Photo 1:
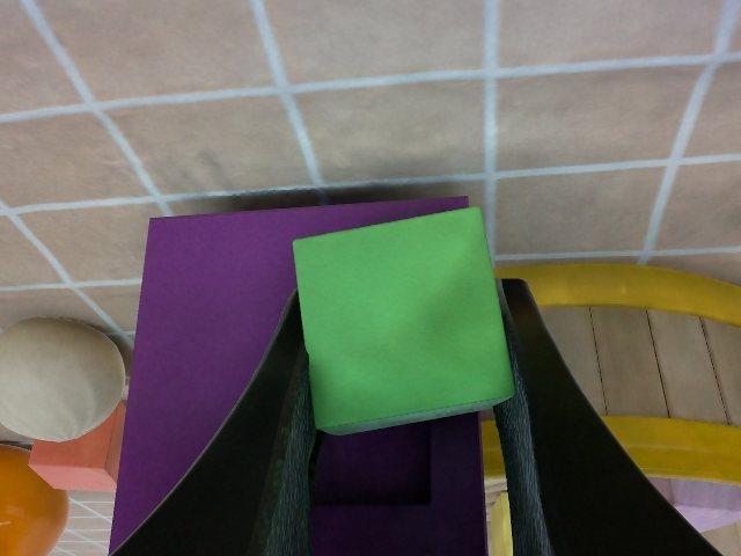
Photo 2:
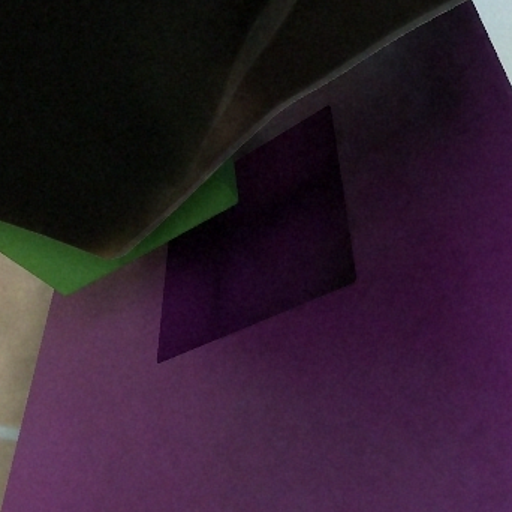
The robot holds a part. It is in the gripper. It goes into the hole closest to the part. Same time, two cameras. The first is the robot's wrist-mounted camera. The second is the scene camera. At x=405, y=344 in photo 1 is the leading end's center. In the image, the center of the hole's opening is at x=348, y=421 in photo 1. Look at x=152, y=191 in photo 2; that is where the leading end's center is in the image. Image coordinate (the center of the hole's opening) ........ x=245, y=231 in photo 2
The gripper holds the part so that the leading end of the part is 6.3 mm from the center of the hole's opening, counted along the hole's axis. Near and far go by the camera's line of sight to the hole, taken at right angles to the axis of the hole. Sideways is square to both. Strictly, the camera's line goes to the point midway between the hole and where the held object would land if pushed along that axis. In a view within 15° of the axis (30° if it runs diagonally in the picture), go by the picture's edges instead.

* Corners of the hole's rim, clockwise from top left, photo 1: x=272, y=346, x=429, y=340, x=435, y=505, x=264, y=506
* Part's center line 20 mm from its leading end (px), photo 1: x=403, y=328
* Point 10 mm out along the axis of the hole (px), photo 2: x=199, y=190
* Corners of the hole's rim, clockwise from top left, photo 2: x=172, y=199, x=330, y=100, x=356, y=280, x=155, y=370
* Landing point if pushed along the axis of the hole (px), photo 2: x=180, y=213
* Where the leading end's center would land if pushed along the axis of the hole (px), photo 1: x=408, y=351

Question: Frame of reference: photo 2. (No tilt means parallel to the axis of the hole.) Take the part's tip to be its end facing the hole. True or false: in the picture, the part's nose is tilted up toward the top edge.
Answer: False

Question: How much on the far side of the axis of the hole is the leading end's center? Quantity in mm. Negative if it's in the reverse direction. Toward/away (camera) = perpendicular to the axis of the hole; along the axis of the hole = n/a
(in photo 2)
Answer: 19.9

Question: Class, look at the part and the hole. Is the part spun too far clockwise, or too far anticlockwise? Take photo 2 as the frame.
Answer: anticlockwise

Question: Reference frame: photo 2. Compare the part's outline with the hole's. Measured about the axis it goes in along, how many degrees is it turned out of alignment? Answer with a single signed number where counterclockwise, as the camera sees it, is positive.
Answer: +9 degrees

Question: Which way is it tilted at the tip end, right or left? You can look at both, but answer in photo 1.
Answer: left

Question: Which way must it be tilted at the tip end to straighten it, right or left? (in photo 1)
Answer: right

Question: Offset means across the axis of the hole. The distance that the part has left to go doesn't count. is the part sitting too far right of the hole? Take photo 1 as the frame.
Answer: yes

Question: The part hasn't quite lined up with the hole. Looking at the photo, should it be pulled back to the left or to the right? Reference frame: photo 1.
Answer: It should be pulled back to the left.
